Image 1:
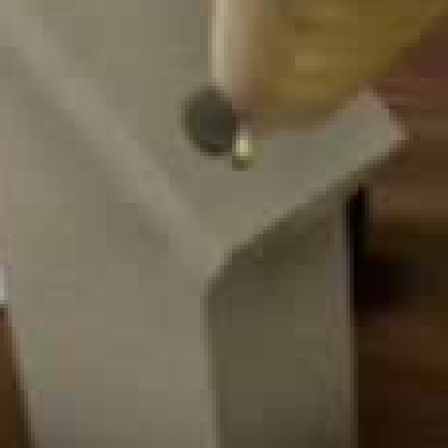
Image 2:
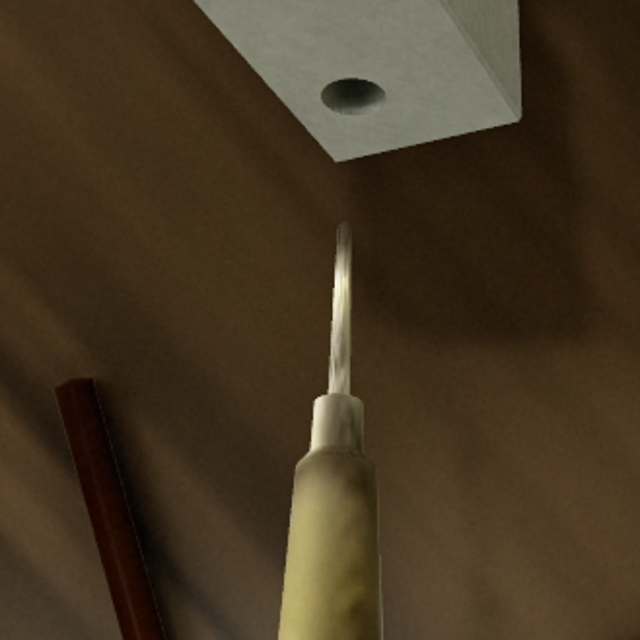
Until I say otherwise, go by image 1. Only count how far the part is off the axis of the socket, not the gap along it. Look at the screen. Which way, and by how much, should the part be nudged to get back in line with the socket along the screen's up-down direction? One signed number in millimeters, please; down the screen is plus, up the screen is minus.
-5.5 mm

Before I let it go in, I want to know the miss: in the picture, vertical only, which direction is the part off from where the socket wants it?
Down

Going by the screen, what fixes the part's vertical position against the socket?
Bring it higher

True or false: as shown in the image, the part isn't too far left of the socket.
True

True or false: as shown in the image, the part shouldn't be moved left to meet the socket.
False

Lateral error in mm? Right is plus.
1.0 mm
